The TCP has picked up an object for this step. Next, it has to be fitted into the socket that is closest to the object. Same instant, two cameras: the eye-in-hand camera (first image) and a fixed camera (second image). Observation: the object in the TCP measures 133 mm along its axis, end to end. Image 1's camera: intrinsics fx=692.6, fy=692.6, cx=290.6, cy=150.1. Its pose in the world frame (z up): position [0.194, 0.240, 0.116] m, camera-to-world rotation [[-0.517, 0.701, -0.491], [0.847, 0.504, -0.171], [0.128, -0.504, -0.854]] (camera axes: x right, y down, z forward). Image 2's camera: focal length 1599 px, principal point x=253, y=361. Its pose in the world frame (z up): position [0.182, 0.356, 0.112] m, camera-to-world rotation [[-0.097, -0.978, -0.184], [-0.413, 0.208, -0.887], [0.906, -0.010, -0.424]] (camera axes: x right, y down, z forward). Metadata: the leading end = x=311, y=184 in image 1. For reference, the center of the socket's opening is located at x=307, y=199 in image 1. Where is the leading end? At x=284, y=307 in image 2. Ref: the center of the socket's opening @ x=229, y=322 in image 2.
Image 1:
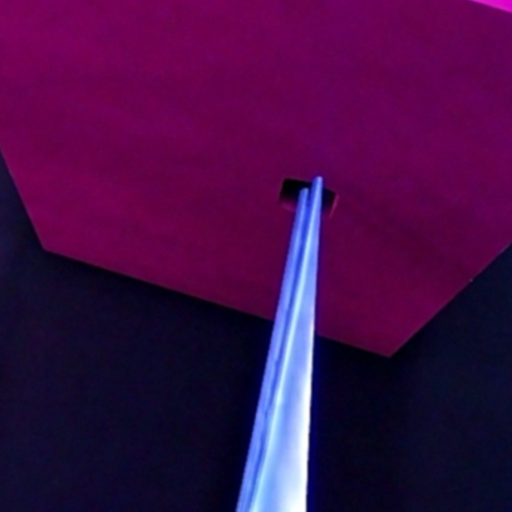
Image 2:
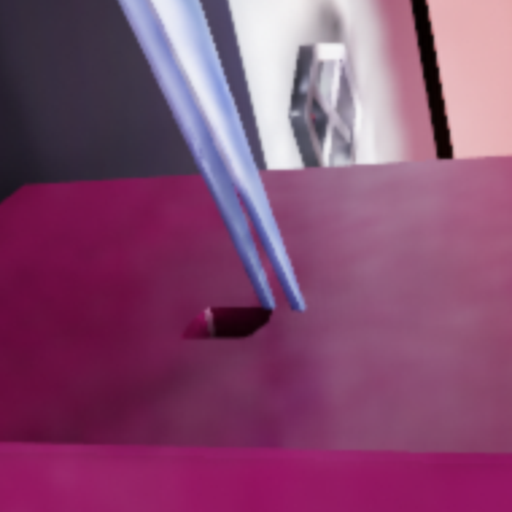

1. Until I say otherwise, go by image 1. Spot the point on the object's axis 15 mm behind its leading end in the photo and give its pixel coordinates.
x=292, y=337
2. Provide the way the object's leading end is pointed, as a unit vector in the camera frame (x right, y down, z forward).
[0.13, -0.89, 0.45]
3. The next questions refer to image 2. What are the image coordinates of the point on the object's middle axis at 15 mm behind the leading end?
x=224, y=157
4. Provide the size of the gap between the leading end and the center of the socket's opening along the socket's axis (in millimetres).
1.2
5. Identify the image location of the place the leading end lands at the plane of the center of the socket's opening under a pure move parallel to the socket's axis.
x=287, y=320
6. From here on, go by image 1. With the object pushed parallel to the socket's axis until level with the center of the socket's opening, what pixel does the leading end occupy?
x=314, y=174
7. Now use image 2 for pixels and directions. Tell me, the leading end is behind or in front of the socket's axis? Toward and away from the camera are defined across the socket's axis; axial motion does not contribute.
in front
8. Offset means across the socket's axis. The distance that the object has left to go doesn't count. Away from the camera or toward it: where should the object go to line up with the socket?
Away from it
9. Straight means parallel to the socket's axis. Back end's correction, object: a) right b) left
a
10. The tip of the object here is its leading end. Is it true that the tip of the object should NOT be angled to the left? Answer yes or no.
no
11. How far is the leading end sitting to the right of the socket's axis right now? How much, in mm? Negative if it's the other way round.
5.0
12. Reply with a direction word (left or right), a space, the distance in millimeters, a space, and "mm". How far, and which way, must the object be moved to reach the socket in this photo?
left 5.0 mm
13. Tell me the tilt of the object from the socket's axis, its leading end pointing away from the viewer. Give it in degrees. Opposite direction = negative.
5
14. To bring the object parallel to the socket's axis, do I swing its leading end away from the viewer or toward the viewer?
toward
